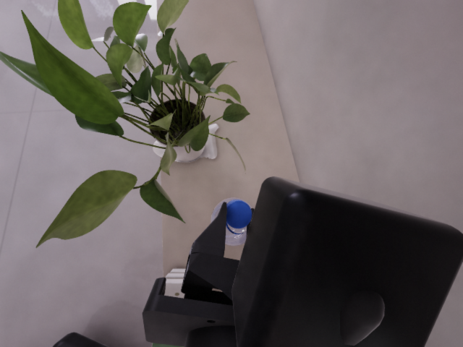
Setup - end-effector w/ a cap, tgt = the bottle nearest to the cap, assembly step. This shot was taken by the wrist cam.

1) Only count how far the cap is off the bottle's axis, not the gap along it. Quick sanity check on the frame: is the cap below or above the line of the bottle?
Above
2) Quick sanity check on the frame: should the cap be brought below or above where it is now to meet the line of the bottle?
Below
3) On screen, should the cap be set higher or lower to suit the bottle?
lower
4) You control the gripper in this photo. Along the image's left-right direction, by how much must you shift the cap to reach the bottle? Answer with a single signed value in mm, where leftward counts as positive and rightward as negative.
-3.9 mm
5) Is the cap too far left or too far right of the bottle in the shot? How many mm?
Left, 3.9 mm
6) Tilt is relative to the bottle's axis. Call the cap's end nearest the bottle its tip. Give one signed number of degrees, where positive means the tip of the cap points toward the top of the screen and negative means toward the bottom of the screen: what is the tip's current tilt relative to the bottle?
9
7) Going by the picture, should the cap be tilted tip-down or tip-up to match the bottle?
tip-down
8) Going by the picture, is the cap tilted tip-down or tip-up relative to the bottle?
tip-up
